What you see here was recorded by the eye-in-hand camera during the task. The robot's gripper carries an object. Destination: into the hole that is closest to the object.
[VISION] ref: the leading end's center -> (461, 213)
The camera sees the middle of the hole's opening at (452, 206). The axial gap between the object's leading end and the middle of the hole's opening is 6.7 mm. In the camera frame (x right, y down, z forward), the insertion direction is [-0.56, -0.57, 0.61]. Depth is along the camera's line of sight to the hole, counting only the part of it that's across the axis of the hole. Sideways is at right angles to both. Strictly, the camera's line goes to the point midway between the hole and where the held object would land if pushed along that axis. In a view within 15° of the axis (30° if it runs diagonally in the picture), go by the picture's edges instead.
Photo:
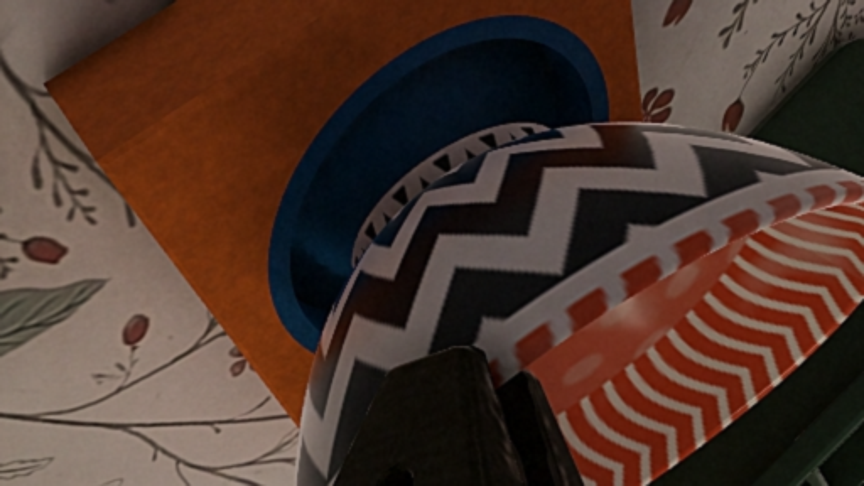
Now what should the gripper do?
Swing the object's back end 10° up in the image and 9° towards the camera, pivoting on its leading end. Move the object 5.1 mm away from the camera. Then slide it straight in.
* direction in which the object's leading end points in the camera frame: [-0.49, -0.74, 0.46]
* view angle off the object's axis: 62°
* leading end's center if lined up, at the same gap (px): (471, 224)
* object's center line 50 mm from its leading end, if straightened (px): (635, 378)
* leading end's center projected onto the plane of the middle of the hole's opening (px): (441, 194)
